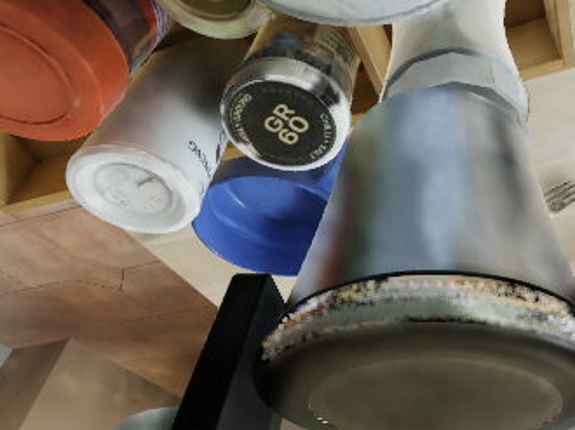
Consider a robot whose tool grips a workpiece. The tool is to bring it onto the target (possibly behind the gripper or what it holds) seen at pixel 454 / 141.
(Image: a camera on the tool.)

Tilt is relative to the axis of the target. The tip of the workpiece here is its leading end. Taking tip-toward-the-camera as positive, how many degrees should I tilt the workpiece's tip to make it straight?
-2 degrees

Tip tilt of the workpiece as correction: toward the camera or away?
As correction, the tip should be tilted 2° away from the camera.

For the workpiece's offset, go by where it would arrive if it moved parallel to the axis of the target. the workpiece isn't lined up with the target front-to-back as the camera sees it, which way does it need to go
back, away from the camera

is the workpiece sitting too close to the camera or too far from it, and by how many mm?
too close to the camera, 6 mm

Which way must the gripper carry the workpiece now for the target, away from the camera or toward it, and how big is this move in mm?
Away from the camera, 6 mm.

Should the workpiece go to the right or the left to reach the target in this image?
The right

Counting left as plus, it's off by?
5 mm
